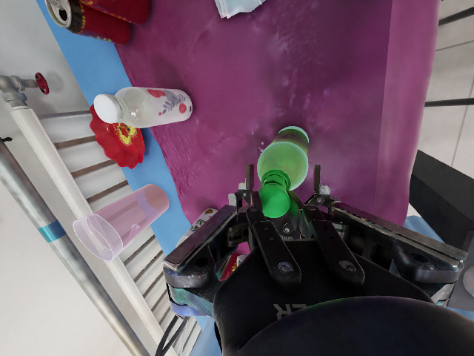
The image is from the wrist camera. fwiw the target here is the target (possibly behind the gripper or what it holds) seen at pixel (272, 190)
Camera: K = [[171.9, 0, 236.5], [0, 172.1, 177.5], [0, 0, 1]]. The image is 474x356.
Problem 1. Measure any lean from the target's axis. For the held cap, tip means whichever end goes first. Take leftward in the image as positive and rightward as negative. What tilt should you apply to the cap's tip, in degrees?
-17°

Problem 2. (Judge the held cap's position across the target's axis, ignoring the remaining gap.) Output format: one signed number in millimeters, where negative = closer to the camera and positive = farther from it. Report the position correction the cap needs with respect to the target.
-3.0

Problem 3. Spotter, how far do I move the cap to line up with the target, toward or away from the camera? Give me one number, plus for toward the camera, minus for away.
+3.0 mm

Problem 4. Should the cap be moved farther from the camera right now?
No

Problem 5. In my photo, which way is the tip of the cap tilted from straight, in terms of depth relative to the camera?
Away from the camera

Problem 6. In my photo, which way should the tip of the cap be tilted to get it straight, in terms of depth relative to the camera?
Toward the camera
